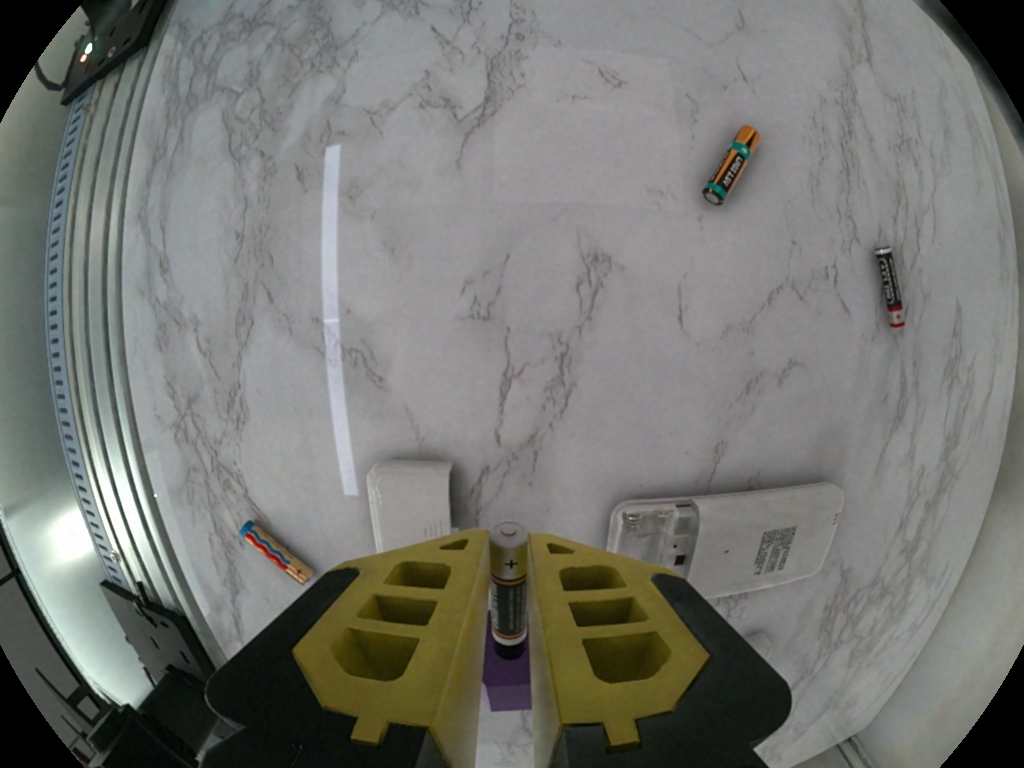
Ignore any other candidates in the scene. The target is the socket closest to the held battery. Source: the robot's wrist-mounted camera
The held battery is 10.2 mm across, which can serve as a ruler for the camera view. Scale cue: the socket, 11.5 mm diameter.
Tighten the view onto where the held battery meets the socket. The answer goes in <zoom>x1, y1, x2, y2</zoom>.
<zoom>430, 550, 590, 710</zoom>
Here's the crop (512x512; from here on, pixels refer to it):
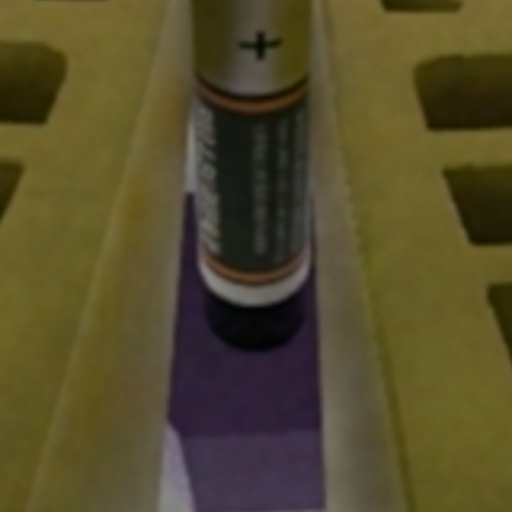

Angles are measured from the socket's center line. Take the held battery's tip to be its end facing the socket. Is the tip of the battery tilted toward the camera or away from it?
toward

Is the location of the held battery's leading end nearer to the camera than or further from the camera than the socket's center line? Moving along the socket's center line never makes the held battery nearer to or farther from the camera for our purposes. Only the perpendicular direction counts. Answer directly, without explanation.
Nearer

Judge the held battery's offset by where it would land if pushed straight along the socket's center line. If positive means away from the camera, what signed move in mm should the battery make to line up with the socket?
+3.4 mm
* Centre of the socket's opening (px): (255, 306)
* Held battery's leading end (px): (254, 264)
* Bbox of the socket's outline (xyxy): [203, 260, 308, 352]
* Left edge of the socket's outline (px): (202, 305)
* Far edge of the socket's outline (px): (255, 260)
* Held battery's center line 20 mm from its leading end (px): (253, 140)
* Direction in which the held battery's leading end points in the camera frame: [0.00, 0.93, 0.36]
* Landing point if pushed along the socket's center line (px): (254, 333)
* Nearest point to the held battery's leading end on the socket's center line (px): (255, 233)
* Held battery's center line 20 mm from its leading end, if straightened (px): (254, 177)
